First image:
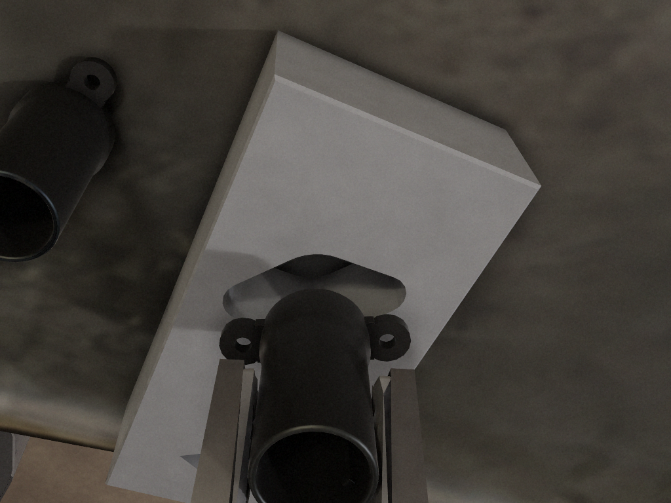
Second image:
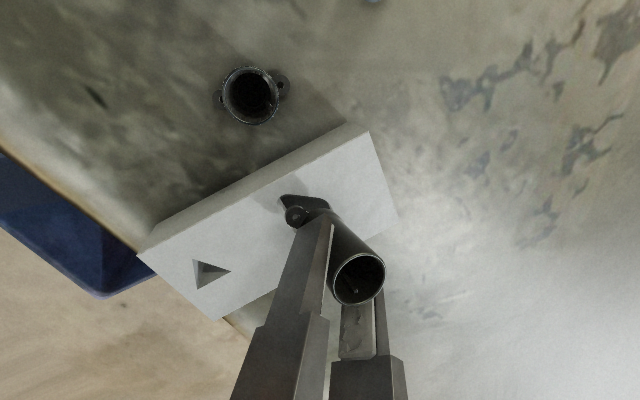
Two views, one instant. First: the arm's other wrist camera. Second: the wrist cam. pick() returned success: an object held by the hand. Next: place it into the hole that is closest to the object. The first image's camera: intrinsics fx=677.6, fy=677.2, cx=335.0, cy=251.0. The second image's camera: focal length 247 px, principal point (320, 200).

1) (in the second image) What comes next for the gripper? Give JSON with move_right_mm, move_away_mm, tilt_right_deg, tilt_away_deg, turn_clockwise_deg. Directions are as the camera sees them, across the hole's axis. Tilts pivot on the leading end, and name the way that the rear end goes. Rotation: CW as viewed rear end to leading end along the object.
{"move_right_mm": -1.7, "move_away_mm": 1.3, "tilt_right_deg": -8, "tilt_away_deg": 6, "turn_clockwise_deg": 0}
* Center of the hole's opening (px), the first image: (314, 298)
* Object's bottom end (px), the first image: (315, 336)
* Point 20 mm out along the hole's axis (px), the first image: (316, 354)
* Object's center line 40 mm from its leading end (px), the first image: (313, 459)
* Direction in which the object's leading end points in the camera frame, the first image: [-0.02, -0.41, 0.91]
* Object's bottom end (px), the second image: (319, 230)
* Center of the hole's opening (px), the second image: (311, 217)
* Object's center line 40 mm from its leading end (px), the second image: (354, 273)
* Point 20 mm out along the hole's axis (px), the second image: (319, 237)
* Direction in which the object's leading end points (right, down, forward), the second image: [-0.31, -0.28, 0.91]
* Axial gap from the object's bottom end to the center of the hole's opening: 16.4 mm
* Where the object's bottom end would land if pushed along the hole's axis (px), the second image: (313, 214)
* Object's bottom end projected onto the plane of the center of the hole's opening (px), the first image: (313, 291)

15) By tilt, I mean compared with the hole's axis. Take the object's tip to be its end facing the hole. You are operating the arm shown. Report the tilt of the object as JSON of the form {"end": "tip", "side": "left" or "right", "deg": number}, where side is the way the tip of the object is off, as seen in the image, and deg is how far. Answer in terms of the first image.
{"end": "tip", "side": "right", "deg": 2}

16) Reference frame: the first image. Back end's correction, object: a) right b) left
a
